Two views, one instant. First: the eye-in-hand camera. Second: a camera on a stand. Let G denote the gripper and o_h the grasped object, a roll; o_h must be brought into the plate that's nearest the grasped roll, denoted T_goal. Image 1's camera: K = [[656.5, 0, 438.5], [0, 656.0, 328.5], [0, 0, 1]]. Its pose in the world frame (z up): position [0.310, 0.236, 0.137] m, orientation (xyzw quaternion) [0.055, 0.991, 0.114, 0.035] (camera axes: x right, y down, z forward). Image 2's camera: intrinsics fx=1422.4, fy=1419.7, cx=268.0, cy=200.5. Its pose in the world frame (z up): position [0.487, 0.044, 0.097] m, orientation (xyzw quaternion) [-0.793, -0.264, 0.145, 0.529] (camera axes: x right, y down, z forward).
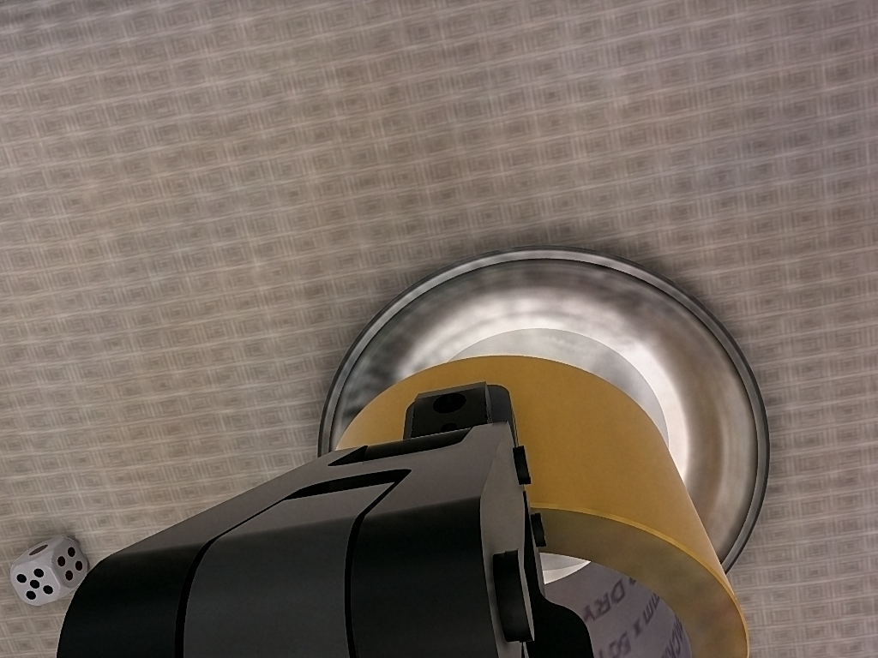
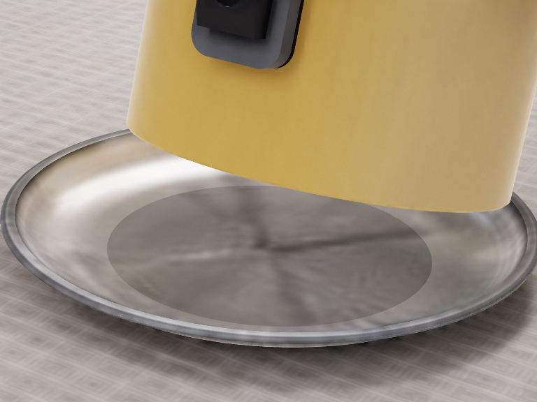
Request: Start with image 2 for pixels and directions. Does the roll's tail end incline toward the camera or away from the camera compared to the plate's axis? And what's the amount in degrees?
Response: Away, 12 deg
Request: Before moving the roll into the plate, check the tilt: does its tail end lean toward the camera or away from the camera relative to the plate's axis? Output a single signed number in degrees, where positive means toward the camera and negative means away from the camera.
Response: -12
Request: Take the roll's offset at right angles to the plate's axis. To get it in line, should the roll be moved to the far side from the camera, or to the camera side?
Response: To the far side from the camera, 7.2 mm.
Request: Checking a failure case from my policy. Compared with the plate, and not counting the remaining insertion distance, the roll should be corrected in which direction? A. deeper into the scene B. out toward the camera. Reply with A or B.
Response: A
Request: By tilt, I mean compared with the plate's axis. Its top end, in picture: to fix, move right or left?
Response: left
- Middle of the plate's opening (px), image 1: (539, 470)
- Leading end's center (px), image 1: (498, 500)
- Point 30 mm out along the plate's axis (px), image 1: (549, 520)
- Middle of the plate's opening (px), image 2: (272, 208)
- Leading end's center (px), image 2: (317, 159)
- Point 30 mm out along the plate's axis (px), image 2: (278, 100)
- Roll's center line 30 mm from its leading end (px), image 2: (341, 41)
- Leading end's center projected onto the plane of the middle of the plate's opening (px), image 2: (313, 222)
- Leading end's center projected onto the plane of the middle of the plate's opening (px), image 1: (497, 473)
